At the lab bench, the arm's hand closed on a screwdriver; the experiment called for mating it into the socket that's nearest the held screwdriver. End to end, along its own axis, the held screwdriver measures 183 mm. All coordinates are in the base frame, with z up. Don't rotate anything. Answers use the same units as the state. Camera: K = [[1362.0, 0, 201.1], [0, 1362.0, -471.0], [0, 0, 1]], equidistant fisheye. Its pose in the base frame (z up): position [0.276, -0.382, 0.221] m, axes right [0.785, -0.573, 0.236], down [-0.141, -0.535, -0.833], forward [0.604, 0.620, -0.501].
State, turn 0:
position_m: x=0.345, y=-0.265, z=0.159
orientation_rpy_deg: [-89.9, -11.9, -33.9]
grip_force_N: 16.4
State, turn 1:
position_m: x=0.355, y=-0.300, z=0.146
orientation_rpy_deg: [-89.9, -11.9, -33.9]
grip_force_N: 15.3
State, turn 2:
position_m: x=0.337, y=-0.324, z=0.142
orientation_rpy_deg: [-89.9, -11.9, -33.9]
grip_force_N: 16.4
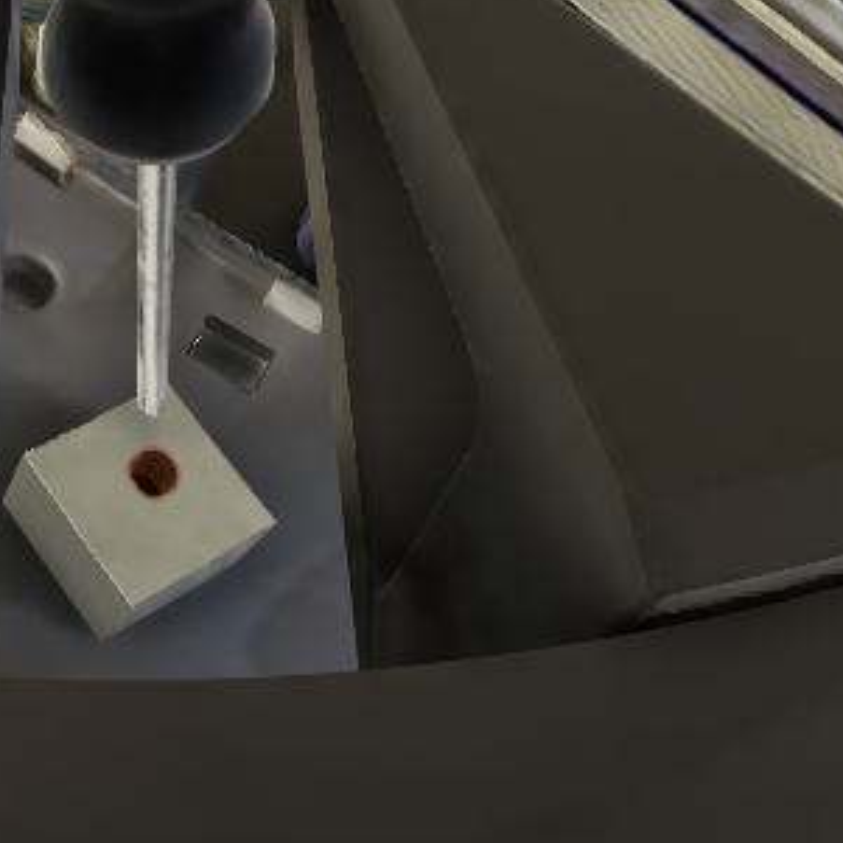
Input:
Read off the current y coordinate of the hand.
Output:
-0.324

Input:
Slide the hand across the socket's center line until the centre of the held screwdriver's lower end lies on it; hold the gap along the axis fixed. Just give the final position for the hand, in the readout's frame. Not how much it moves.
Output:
x=0.332, y=-0.332, z=0.142

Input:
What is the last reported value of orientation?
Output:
[-89.9, -11.9, -33.9]
